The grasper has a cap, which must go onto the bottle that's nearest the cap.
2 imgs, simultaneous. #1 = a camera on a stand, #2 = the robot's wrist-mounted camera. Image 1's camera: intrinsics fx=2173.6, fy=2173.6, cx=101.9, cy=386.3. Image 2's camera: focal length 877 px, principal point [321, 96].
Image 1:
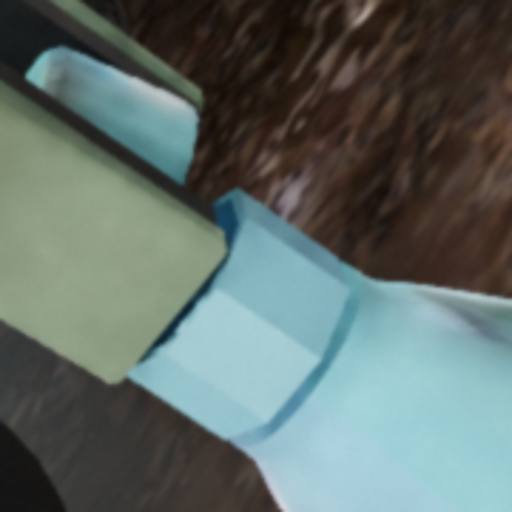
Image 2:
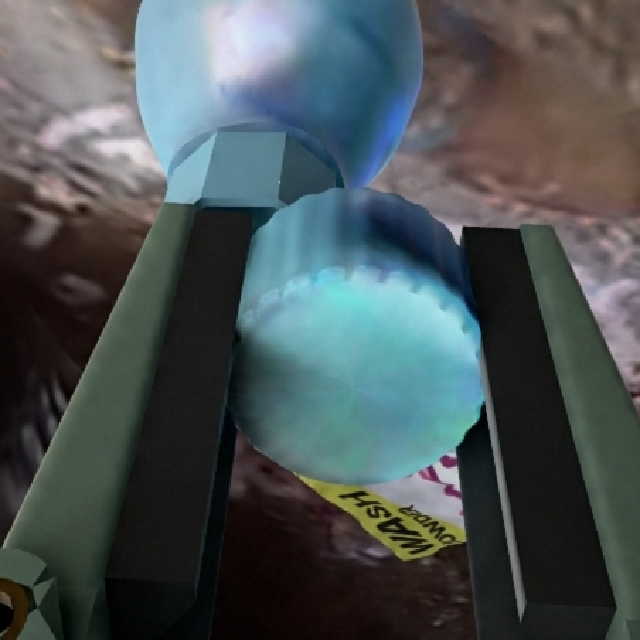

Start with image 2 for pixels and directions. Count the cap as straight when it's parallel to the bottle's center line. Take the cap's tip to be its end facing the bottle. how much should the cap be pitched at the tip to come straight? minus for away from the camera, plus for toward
+10°
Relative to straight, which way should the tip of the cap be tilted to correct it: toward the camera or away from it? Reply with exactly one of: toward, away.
toward
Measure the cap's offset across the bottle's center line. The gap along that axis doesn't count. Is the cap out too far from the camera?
No
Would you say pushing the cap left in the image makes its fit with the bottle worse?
No
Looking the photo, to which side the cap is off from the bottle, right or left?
Right
